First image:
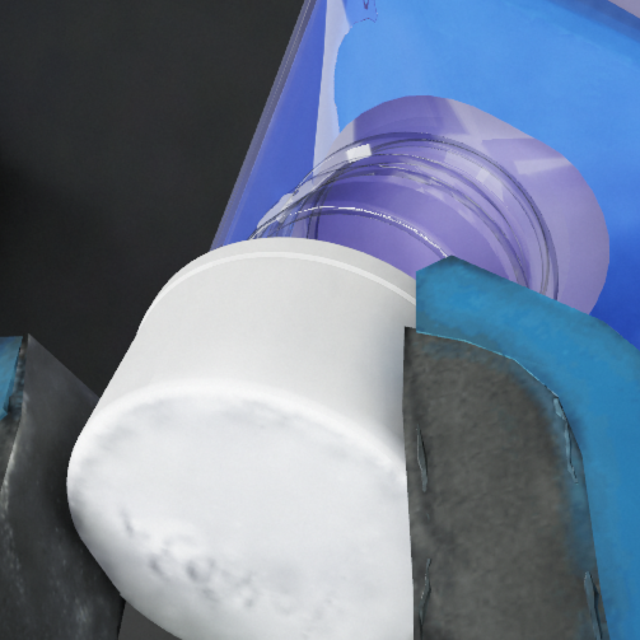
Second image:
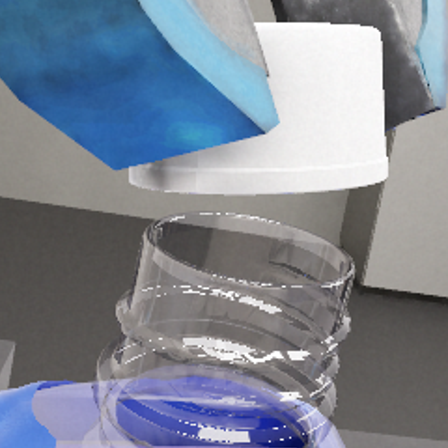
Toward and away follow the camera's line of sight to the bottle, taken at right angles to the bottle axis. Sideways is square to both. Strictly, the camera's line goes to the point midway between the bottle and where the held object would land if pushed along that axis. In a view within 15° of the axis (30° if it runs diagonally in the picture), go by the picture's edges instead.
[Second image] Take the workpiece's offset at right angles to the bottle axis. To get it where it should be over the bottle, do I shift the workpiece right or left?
right
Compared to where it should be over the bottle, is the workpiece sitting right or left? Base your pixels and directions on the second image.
left
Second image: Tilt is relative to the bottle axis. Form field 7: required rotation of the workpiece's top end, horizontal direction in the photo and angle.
Right, 11.4°
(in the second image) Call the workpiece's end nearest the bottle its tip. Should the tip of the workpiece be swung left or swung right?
It should be swung left.
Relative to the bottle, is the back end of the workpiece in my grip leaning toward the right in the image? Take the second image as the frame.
No
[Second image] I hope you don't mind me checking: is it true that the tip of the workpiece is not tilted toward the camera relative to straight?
No
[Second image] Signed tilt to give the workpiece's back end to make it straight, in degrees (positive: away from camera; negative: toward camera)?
-7.7°
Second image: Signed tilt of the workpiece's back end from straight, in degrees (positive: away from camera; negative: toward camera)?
+7.7°
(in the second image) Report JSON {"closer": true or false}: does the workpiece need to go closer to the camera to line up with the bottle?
{"closer": true}
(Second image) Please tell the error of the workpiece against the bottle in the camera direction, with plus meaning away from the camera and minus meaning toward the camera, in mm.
+2.7 mm
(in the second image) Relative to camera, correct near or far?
Near
